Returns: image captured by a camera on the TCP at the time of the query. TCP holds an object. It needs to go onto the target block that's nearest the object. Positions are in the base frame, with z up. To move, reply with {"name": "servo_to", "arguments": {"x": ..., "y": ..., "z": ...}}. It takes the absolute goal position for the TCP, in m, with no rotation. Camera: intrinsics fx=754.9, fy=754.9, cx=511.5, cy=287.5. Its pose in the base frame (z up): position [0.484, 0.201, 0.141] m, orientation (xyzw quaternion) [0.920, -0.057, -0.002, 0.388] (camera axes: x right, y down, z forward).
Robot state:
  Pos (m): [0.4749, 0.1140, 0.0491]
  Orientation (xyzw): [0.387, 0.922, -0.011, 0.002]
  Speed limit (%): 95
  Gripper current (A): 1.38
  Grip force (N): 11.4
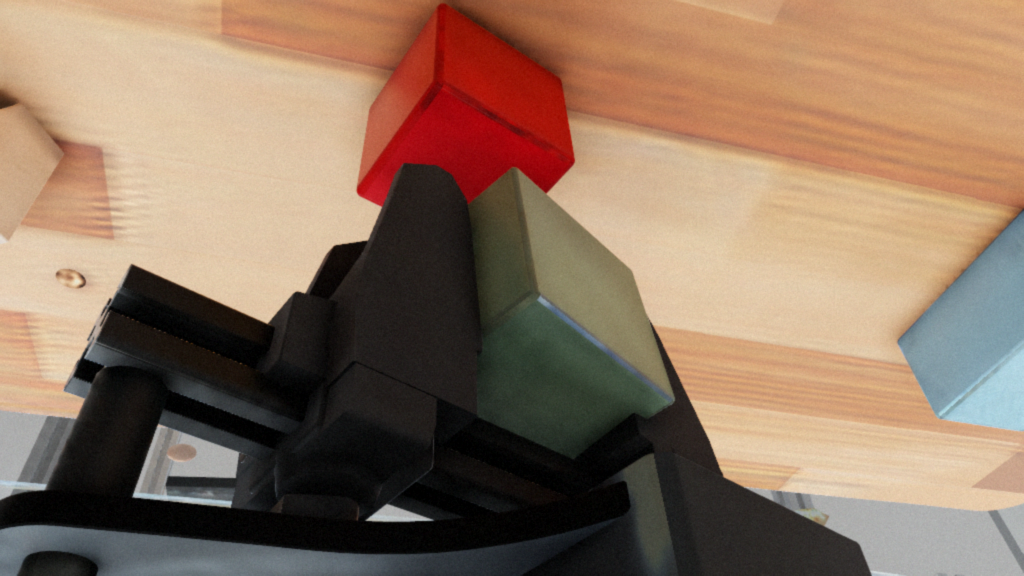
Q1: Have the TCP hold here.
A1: {"name": "servo_to", "arguments": {"x": 0.4749, "y": 0.1140, "z": 0.0491}}
